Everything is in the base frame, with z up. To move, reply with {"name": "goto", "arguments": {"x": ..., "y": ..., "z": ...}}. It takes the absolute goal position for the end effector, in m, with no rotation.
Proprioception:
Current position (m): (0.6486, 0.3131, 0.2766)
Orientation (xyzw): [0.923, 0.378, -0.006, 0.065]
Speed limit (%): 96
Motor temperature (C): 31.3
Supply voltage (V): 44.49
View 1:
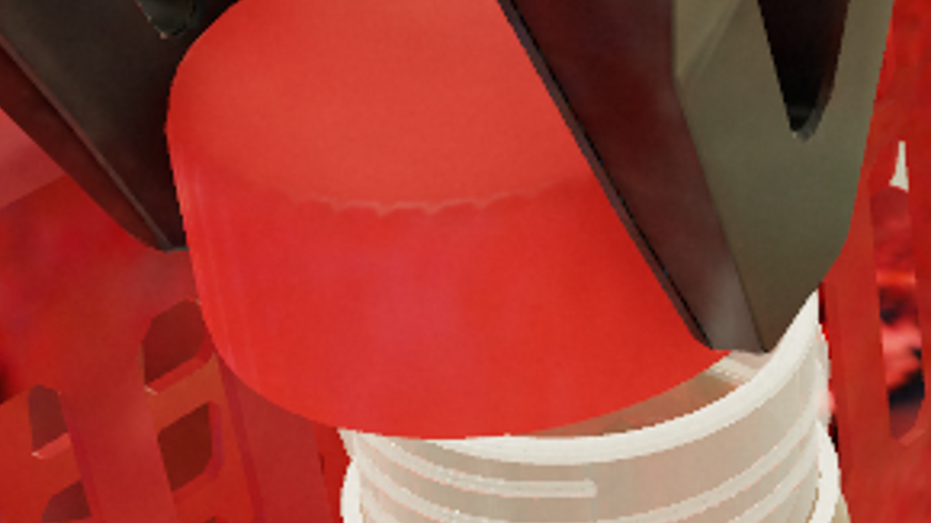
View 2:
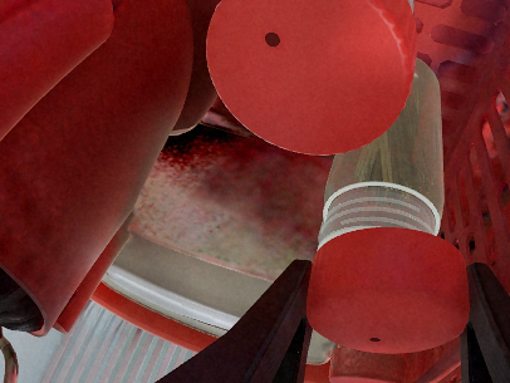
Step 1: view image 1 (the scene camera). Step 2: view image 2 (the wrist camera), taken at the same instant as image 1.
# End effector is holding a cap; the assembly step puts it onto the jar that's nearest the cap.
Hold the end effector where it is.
{"name": "goto", "arguments": {"x": 0.6486, "y": 0.3131, "z": 0.2766}}
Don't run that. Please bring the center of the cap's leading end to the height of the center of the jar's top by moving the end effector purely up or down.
{"name": "goto", "arguments": {"x": 0.6486, "y": 0.3131, "z": 0.2727}}
